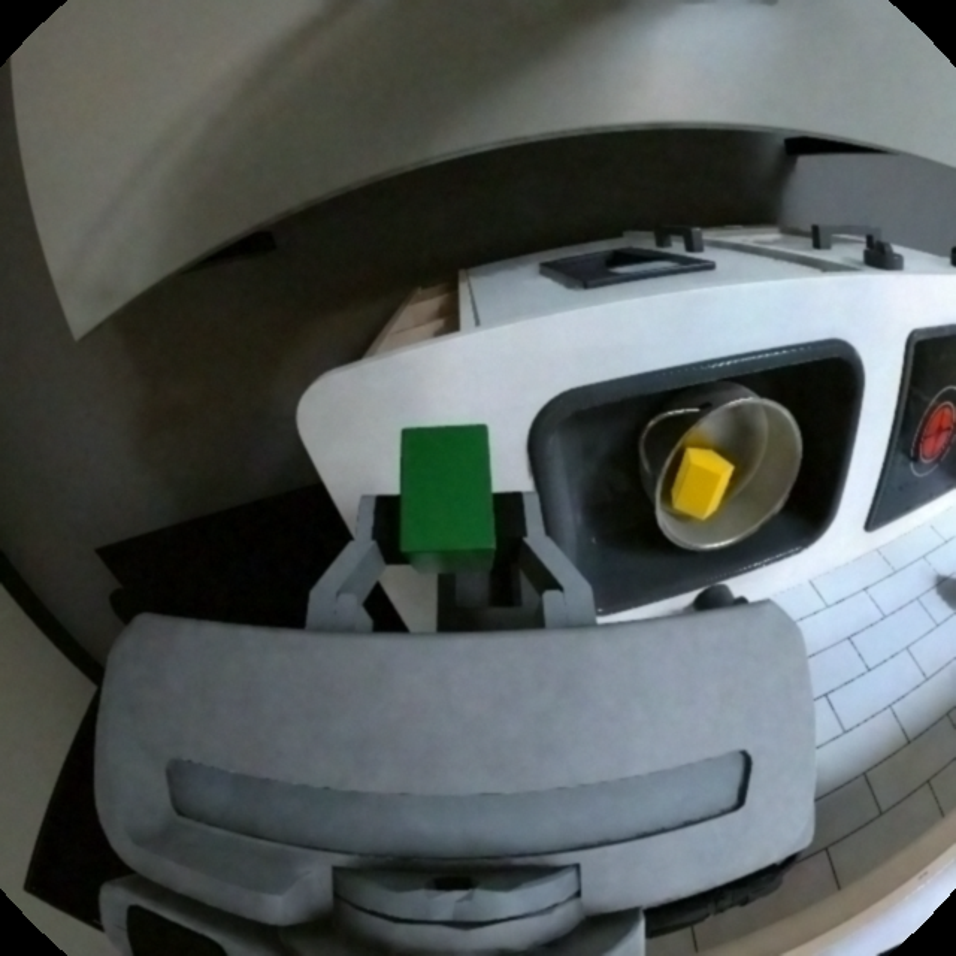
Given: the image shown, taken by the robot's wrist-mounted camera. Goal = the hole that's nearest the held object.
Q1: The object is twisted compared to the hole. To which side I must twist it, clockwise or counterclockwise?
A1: Clockwise
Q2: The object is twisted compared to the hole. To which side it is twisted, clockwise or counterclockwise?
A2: Counterclockwise
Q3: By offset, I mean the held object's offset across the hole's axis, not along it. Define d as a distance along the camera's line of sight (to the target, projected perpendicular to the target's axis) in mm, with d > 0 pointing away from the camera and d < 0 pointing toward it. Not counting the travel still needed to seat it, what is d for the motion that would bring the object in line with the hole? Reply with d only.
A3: 3.8
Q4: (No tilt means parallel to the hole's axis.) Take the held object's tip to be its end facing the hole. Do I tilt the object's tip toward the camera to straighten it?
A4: Yes.
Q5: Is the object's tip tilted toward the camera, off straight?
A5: No.
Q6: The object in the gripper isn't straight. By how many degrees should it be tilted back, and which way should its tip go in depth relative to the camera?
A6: 16°, tip toward the camera
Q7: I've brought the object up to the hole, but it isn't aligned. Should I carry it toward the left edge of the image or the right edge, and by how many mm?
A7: The right edge, 15.9 mm
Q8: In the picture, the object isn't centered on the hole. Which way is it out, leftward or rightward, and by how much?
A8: Leftward, 15.9 mm
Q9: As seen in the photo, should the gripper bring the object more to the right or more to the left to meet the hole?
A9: It should bring it more to the right.
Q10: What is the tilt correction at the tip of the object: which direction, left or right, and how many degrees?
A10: Left, 3°
